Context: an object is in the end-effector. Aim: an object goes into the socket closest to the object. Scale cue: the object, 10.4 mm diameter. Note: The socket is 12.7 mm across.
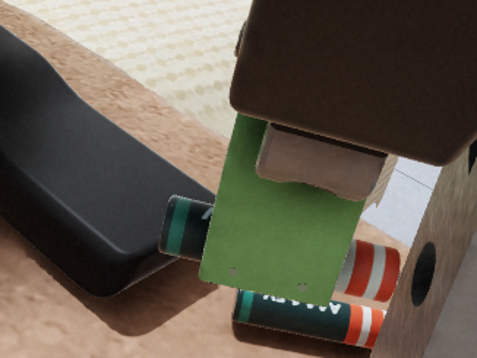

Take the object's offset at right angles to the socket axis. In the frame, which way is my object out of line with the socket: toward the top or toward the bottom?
bottom
